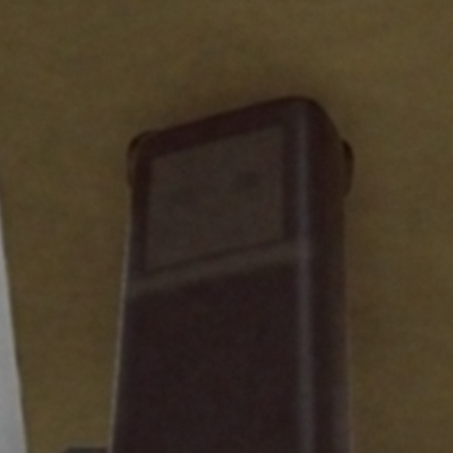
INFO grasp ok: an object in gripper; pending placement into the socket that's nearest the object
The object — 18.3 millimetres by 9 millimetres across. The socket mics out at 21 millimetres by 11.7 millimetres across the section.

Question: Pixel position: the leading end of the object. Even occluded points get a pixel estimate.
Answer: [237, 136]

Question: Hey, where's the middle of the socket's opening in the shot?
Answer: [239, 170]

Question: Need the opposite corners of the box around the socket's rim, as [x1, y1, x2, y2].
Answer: [125, 128, 354, 210]

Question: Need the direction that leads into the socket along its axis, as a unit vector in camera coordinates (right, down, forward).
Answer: [0.01, -0.71, 0.71]

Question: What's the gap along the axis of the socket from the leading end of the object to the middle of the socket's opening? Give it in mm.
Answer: 1 mm

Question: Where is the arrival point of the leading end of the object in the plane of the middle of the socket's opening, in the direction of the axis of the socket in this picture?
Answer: [237, 125]

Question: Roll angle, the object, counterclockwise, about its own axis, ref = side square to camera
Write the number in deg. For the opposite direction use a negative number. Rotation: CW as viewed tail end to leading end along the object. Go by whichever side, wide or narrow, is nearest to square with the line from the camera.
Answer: 23

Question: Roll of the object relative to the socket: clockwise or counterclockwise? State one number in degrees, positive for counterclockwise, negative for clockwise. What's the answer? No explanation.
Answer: 24

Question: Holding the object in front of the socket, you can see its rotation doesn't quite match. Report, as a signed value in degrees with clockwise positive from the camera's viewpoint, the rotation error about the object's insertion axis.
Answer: -24 degrees

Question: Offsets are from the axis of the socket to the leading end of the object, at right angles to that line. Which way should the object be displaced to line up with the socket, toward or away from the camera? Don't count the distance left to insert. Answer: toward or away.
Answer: away
